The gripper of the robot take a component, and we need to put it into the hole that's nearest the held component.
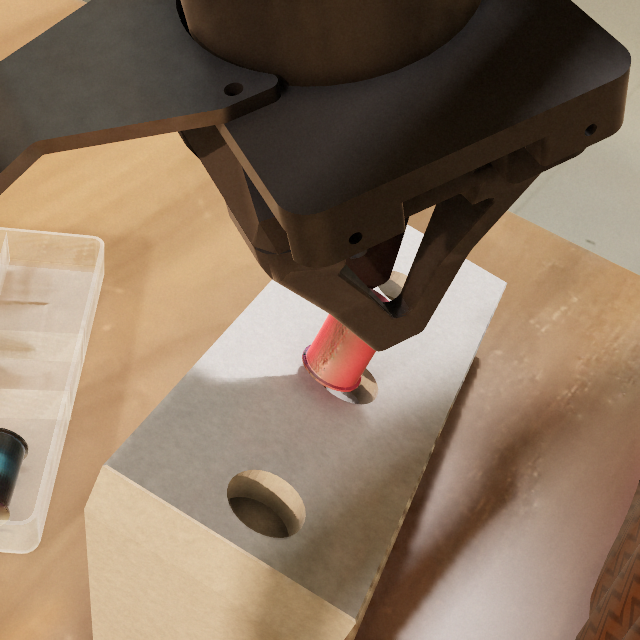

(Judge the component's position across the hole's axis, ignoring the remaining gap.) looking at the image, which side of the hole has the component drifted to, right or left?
left
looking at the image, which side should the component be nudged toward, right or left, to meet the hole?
right
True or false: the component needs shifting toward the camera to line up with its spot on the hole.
False
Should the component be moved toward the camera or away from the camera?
away from the camera
